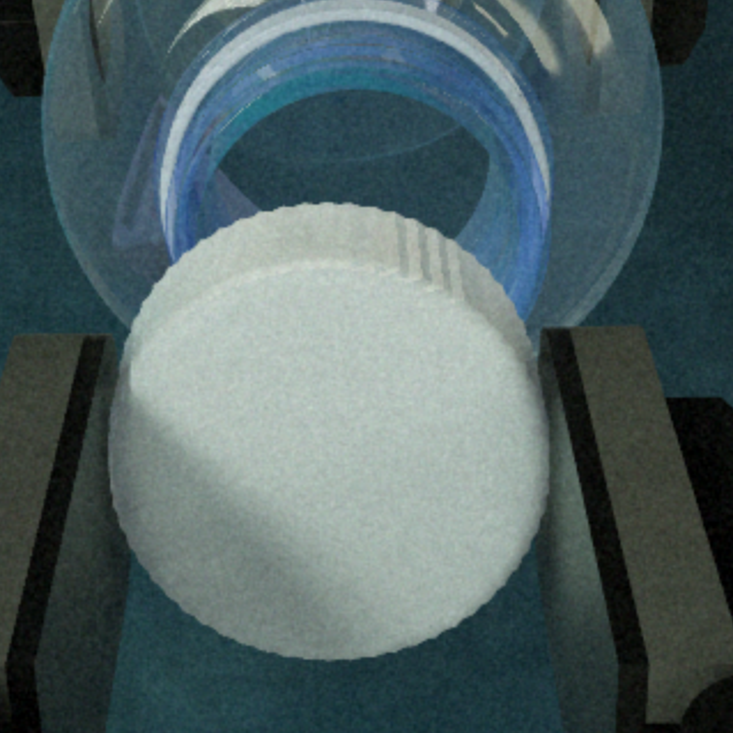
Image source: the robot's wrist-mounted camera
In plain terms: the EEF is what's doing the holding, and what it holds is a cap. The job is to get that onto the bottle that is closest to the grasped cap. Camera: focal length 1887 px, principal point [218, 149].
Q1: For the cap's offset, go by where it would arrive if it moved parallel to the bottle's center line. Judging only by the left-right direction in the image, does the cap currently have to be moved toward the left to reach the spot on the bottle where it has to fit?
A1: No
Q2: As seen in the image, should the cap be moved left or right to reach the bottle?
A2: Right
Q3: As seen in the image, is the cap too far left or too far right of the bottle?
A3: Too far left
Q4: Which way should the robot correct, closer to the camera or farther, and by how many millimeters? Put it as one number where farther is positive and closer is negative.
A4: -11 mm
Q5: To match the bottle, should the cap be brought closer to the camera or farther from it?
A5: Closer
